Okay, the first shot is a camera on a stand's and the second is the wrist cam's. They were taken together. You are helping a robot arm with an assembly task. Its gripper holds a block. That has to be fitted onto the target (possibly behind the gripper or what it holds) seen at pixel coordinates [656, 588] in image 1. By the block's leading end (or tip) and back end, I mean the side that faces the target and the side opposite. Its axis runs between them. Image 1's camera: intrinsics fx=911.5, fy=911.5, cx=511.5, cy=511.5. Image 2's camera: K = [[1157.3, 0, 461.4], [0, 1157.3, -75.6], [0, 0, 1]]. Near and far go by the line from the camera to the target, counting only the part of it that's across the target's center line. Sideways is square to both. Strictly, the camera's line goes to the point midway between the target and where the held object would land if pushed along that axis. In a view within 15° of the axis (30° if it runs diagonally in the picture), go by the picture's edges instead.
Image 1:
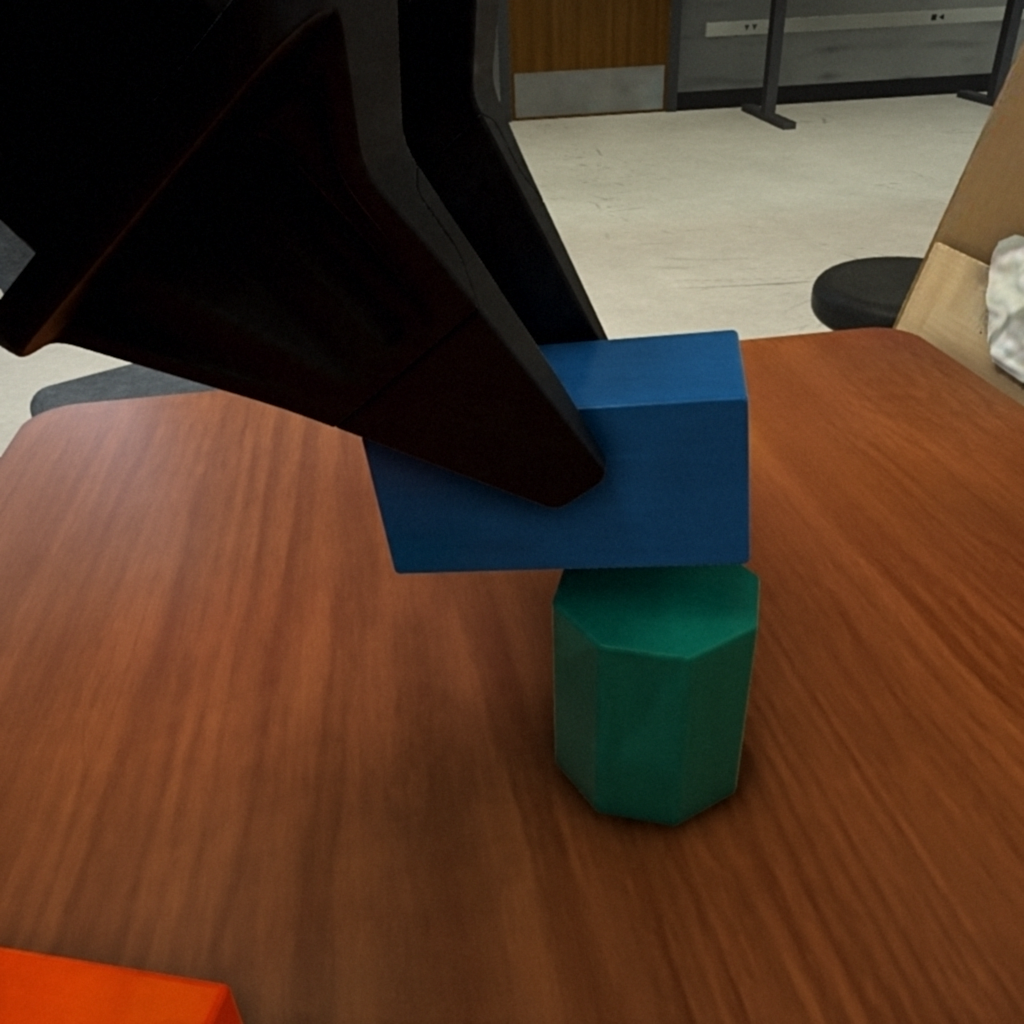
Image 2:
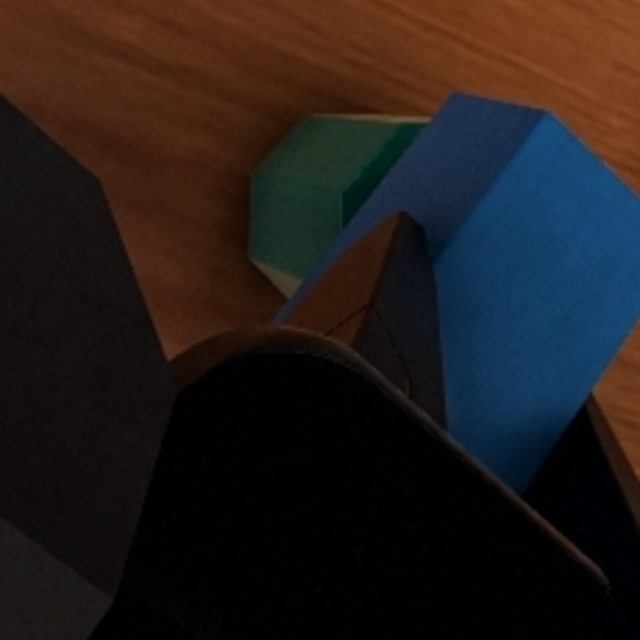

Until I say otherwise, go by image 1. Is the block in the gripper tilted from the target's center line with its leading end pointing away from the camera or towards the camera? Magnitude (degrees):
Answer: towards, 1.2°
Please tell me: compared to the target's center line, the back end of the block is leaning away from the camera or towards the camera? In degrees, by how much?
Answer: away, 1.2°
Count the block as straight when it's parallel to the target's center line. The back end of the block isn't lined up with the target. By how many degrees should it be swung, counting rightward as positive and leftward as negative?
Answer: +6.0°
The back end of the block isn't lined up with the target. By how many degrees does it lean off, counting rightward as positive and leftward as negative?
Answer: -6.0°
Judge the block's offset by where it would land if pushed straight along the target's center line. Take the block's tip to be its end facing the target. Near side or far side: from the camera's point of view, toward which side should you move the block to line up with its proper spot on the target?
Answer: Near side
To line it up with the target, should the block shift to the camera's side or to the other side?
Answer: the camera's side
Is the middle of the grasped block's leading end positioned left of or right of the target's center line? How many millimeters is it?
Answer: left, 15 mm
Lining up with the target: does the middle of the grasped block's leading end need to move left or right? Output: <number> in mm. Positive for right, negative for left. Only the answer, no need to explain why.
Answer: 15
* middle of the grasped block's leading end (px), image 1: (573, 526)
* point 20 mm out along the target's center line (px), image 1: (662, 490)
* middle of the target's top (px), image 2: (444, 237)
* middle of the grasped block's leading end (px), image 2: (392, 314)
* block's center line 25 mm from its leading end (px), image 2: (466, 367)
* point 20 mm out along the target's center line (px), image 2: (512, 254)
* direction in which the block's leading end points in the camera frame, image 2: [-0.42, 0.05, 0.91]
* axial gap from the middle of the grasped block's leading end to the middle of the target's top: 9 mm
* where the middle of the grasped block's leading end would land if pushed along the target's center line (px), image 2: (365, 303)
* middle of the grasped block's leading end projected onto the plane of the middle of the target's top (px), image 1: (573, 567)
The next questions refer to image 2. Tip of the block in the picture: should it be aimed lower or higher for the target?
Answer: lower
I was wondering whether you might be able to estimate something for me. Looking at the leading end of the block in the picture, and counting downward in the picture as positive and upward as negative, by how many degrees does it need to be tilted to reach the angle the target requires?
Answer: +5.4°
